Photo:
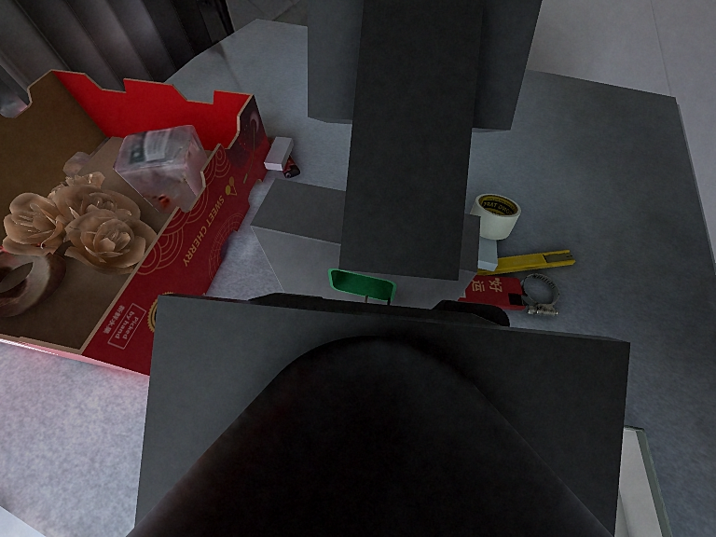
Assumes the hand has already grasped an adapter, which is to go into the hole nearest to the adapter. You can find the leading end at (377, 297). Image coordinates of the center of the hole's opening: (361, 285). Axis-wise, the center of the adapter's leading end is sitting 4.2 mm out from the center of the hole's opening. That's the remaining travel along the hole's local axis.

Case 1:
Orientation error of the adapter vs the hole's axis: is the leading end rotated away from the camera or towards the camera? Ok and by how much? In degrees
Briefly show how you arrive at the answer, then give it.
If it were straight, the adapter would be seen about 66° from end-on
It's seen about 71° from end-on
Its rear end leans 71 - 66 = 5° away from the camera, so its leading end points towards the camera
=> Towards, 5 degrees

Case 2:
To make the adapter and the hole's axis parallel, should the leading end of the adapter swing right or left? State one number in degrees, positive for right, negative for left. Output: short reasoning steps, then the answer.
Leading end at (377, 297)
10 mm back along its center line: (376, 314)
If it were straight, that would be at (374, 313)
The difference has a component of 2.1 px right
At about 1.76 px/mm, that's 2.1 / 1.76 = 1.2 mm
Its rear end leans asin(1.2 / 10) = 7° that way, so its leading end points left
=> +7

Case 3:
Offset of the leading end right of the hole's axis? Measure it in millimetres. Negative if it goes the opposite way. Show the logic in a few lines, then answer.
Leading end at (377, 297), hole at (361, 285)
Gap along the axis ≈ 4.2 mm
Pushed straight in, it lands at (379, 291)
Its miss has a component of 18.7 px right
Scale that way ≈ 1.69 px/mm
Offset = 18.7 / 1.69 = 11.1 mm
=> +11.1

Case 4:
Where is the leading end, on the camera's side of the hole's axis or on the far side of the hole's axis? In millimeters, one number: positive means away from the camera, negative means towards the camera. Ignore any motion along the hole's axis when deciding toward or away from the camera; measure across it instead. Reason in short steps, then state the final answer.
Leading end at (377, 297), hole at (361, 285)
Gap along the axis ≈ 4.2 mm
Pushed straight in, it lands at (379, 291)
Its miss has a component of 1.1 px away from the camera
Scale that way ≈ 0.74 px/mm
Offset = 1.1 / 0.74 = 1.5 mm
=> +1.5
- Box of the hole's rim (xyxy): [330, 268, 394, 301]
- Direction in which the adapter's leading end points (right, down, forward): [0.13, -0.91, 0.40]
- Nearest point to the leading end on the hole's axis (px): (359, 292)
